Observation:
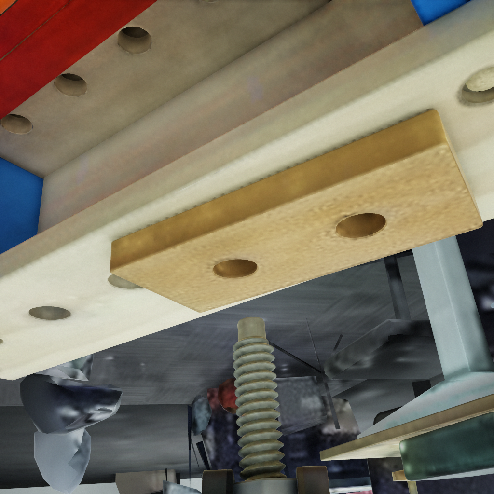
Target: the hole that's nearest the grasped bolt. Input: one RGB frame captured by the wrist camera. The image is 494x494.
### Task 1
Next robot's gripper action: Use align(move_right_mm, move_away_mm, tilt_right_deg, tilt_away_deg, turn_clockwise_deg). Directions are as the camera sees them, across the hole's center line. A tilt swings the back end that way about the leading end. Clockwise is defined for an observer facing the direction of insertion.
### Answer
align(-3.1, -5.9, 0, 4, 0)
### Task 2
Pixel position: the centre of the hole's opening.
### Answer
(235, 269)
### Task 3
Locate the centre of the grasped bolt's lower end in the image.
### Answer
(250, 321)
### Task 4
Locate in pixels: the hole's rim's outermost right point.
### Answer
(257, 267)
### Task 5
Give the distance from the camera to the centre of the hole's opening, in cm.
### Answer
14.5 cm
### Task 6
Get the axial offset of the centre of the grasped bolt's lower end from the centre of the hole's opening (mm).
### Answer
13.2 mm
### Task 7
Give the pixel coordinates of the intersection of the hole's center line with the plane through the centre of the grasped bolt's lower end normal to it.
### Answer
(238, 314)
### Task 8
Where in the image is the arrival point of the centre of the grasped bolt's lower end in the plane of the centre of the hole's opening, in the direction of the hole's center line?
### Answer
(247, 277)
